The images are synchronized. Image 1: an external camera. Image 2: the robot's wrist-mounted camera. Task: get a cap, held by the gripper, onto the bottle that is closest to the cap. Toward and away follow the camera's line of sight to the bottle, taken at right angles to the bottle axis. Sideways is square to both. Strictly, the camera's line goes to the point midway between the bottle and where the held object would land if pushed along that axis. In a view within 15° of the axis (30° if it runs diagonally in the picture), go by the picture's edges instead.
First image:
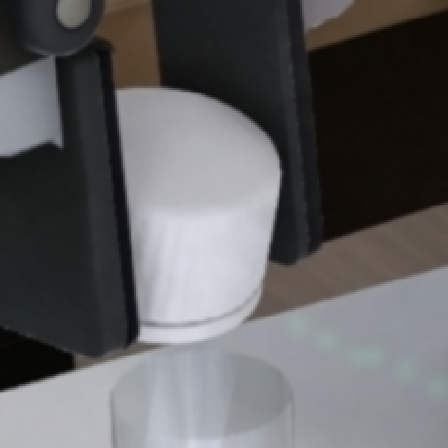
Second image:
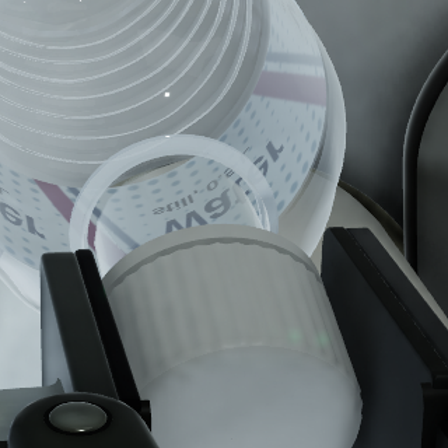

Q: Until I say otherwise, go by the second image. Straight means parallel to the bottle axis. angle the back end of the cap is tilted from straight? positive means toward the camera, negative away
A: -13°
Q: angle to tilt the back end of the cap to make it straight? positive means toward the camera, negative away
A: +13°
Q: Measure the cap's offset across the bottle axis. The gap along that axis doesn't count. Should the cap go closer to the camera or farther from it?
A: Farther
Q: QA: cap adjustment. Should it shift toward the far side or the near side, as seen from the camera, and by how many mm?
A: Far side, 6.7 mm
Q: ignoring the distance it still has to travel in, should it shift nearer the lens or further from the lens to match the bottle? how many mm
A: further from the lens, 6.7 mm
